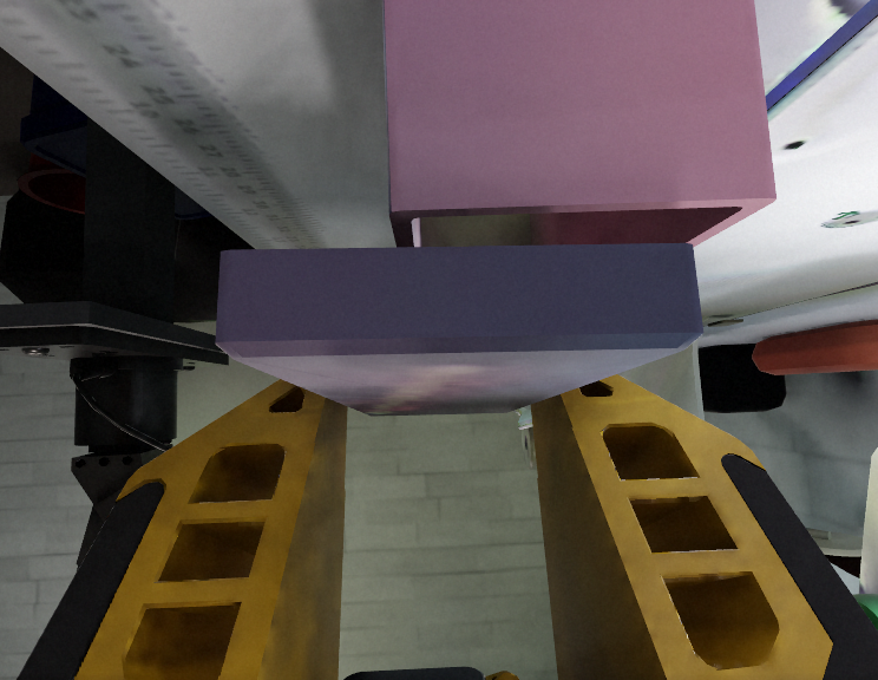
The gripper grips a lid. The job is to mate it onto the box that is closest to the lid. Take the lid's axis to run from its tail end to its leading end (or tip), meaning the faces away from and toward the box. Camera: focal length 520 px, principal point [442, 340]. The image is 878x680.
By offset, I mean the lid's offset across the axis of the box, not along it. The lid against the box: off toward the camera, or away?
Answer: toward the camera
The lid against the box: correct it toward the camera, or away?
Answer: away
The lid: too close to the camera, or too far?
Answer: Too close
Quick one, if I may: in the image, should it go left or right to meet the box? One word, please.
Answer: right
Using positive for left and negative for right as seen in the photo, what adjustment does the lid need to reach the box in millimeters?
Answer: -11 mm
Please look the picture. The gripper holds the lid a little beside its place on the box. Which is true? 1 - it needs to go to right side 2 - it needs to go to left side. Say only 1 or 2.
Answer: 1
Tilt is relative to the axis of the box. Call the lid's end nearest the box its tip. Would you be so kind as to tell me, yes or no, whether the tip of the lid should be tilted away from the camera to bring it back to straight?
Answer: No
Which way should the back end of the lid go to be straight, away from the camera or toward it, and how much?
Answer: Away from the camera, 5 degrees.
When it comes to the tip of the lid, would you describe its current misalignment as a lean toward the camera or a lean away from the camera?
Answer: Away
